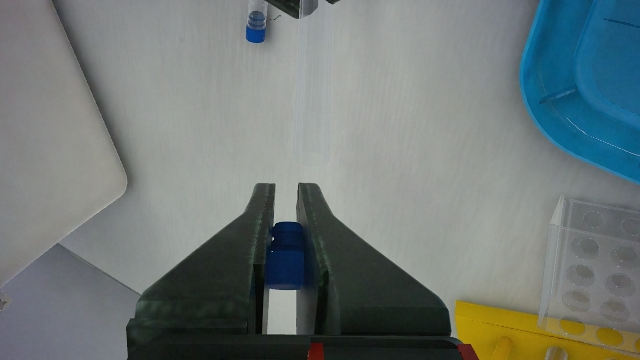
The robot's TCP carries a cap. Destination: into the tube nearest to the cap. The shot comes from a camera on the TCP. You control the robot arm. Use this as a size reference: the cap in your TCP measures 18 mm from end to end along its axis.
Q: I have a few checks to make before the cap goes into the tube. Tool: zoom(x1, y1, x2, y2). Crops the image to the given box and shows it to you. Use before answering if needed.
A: zoom(190, 100, 400, 310)
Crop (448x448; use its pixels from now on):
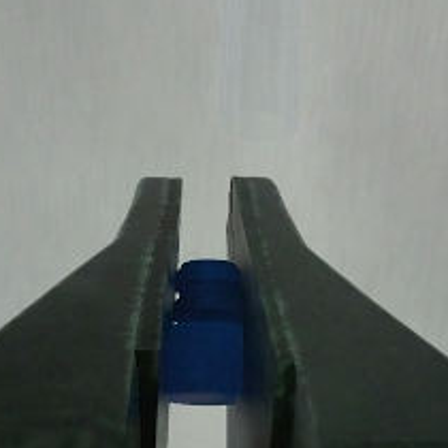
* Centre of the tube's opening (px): (257, 124)
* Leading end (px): (209, 266)
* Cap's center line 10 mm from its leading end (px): (208, 339)
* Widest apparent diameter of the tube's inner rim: 71 px
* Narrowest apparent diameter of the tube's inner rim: 29 px
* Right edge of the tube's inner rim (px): (293, 126)
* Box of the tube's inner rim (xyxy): [222, 109, 293, 138]
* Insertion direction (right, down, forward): [0.03, -0.93, 0.37]
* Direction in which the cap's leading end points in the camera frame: [0.00, -0.94, 0.34]
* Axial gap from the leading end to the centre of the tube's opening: 23 mm
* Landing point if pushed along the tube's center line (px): (217, 113)
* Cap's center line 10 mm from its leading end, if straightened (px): (205, 339)
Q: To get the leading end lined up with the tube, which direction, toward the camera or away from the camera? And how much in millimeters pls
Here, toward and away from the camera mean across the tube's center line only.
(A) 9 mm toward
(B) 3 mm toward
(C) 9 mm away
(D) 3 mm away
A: D
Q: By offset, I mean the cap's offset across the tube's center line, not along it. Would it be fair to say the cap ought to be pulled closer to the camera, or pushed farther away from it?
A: pushed
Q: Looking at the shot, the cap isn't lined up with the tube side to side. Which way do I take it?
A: Right
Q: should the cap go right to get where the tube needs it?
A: yes
